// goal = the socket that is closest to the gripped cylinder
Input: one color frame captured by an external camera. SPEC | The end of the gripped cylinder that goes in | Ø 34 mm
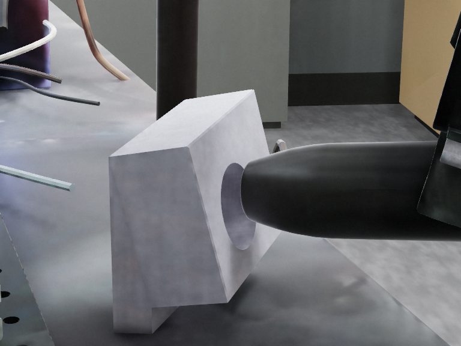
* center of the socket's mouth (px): (239, 206)
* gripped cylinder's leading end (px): (249, 190)
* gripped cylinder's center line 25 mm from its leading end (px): (305, 190)
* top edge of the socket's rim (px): (234, 162)
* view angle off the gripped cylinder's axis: 69°
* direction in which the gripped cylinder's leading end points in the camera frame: [-0.92, 0.00, 0.38]
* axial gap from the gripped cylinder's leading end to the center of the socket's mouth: 4.1 mm
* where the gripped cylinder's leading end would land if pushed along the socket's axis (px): (240, 191)
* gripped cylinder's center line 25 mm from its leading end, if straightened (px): (304, 184)

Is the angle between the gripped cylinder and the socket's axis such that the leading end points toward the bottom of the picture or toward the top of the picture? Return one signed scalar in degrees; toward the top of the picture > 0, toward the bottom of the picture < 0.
6

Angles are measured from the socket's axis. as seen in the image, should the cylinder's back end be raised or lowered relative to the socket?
it should be raised.

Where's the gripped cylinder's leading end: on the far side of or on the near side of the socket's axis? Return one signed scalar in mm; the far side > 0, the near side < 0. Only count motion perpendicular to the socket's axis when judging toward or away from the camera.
3.1

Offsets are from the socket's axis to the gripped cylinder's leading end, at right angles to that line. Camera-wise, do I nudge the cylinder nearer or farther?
nearer

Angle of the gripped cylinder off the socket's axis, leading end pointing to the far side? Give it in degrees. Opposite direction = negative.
-1
